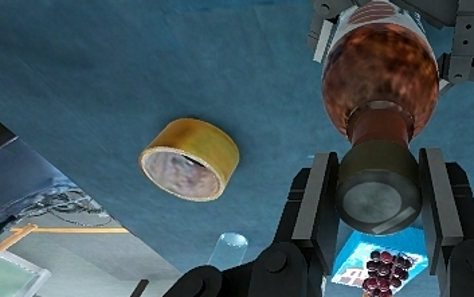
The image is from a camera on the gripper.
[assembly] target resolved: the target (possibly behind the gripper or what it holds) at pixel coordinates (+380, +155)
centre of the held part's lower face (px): [378, 175]
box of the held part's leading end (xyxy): [338, 139, 419, 205]
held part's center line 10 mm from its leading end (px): [378, 191]
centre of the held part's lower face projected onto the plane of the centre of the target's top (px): [378, 150]

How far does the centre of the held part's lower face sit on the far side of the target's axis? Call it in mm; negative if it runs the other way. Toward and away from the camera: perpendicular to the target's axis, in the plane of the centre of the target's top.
-2.5

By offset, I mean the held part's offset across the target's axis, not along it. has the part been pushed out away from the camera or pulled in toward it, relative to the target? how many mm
pulled in toward the camera, 2.5 mm

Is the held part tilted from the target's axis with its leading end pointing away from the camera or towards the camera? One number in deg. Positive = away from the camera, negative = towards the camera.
10

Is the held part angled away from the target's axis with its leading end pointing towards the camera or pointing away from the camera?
away

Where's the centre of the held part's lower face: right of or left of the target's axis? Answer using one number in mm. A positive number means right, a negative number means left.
-0.5

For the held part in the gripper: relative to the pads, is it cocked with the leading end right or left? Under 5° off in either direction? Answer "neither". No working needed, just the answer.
neither
